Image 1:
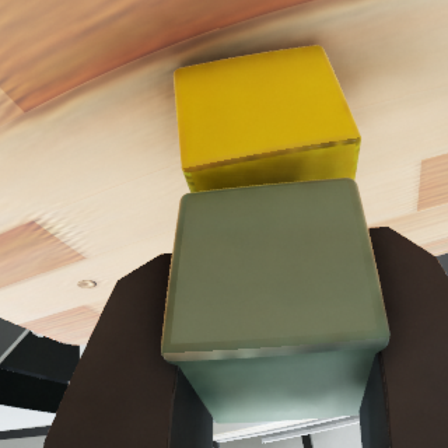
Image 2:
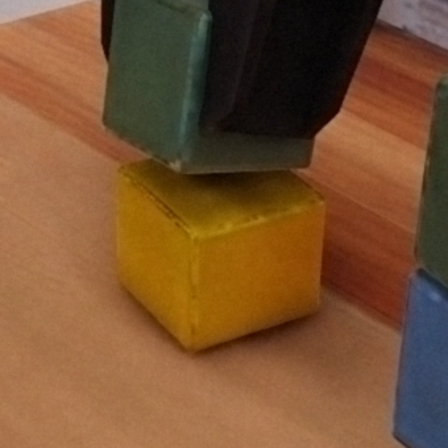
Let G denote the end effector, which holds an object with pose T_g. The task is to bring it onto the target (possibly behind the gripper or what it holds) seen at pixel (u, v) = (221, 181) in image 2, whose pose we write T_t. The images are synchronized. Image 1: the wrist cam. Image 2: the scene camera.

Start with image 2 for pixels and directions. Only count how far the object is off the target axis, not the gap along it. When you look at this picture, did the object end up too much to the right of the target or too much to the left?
left
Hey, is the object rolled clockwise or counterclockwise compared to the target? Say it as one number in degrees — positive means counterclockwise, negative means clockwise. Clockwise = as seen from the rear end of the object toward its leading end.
+2.0
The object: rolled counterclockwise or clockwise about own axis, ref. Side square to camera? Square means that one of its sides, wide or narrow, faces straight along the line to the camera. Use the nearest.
counterclockwise
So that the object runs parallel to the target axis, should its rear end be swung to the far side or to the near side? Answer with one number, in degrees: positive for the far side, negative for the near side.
-13.3
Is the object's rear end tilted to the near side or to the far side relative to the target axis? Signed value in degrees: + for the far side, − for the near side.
+13.3
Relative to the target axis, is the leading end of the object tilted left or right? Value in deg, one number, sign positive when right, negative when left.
-6.1
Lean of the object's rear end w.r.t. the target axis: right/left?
right
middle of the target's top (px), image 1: [278, 202]
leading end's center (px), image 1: [276, 240]
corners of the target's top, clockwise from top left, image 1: [179, 169], [366, 137], [349, 227], [211, 253]
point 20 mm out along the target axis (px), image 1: [300, 303]
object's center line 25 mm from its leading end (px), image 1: [281, 367]
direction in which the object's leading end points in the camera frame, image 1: [-0.02, -0.80, 0.60]
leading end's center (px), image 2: [205, 150]
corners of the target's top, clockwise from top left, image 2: [113, 163], [246, 131], [330, 198], [193, 236]
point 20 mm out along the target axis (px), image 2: [224, 85]
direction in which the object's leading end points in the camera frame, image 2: [-0.18, 0.94, 0.29]
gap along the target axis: 6.3 mm
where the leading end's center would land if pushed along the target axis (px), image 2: [204, 180]
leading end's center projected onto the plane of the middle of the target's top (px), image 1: [269, 211]
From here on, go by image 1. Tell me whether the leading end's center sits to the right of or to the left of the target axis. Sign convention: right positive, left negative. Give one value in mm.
-1.9
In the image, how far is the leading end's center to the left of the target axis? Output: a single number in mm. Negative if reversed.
+1.9
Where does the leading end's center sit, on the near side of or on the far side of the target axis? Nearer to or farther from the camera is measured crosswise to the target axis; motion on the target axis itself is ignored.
far side
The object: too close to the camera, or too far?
Too far
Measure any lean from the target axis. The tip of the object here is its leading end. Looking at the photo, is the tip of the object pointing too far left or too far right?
It's pointing too far right.
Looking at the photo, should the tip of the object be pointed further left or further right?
It should be pointed further left.
